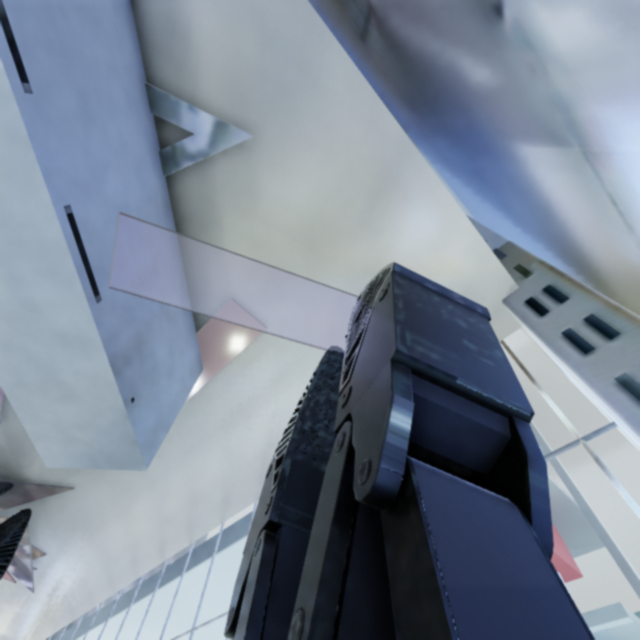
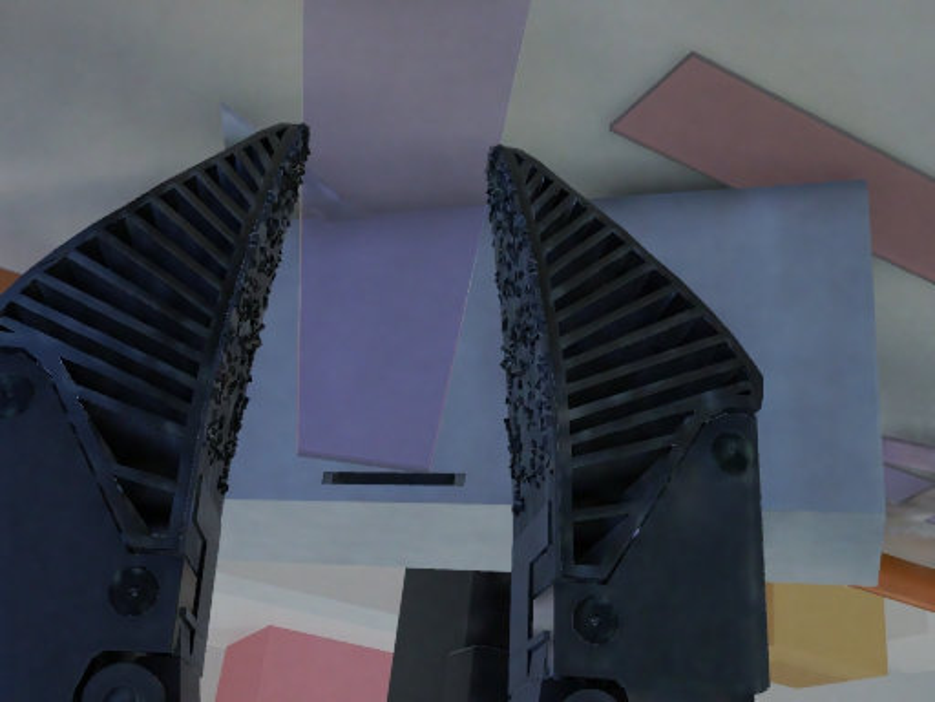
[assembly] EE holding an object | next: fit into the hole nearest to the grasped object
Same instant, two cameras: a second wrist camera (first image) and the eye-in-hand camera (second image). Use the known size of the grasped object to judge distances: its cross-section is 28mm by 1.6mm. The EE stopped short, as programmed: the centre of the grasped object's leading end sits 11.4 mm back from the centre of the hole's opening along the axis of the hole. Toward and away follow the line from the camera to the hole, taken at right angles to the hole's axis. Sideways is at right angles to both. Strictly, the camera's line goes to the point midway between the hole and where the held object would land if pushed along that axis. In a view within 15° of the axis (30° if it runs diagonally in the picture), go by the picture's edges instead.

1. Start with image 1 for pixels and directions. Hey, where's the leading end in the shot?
[114, 252]
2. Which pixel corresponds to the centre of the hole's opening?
[84, 257]
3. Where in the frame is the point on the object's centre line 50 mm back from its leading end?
[258, 298]
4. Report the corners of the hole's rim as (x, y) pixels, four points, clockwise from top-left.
[66, 213], [72, 212], [99, 294], [95, 297]
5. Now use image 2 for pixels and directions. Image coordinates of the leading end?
[363, 461]
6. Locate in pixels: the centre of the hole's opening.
[392, 478]
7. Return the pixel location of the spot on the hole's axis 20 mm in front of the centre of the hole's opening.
[358, 442]
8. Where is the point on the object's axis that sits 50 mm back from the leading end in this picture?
[379, 320]
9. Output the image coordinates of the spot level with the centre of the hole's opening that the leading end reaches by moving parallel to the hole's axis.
[382, 481]
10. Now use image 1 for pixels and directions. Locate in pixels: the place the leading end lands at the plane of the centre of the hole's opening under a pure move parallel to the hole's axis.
[80, 251]
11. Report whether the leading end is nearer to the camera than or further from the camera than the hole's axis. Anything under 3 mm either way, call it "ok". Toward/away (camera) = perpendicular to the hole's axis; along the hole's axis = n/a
ok
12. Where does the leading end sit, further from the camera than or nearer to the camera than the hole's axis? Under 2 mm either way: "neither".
neither
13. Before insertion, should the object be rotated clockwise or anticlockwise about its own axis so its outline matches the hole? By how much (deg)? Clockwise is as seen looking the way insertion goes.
clockwise, 3°
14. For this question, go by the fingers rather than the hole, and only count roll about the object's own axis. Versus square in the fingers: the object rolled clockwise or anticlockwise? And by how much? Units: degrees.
clockwise, 4°
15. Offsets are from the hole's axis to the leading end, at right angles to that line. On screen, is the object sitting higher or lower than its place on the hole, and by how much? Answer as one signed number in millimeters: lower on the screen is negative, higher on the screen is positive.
+1.8 mm
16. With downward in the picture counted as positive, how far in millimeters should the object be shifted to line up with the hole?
+1.8 mm
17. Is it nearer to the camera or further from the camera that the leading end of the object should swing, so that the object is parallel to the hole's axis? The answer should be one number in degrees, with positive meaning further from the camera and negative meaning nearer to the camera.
17
